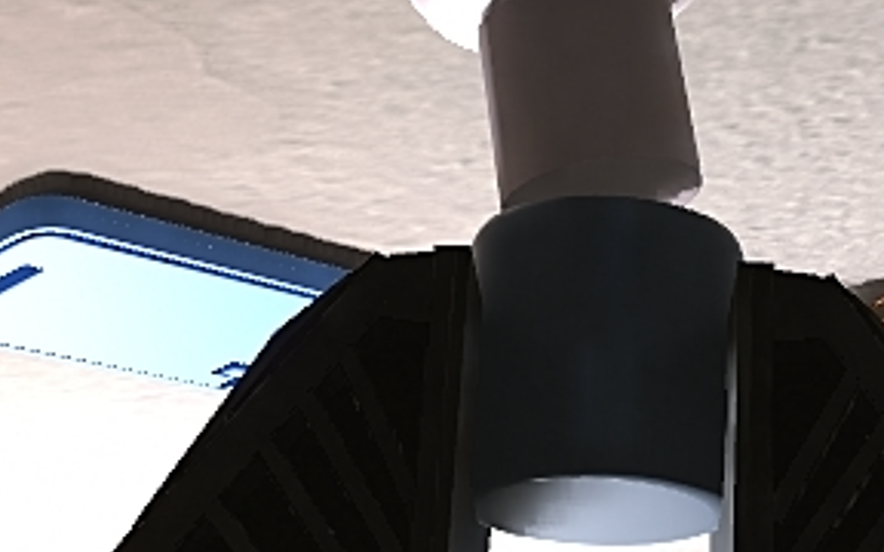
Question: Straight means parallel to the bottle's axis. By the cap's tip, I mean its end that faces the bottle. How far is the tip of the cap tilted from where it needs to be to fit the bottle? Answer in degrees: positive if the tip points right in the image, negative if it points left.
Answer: +12°
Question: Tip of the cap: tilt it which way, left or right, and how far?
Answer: 12° to the left
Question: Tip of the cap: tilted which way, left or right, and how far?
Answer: 12° to the right
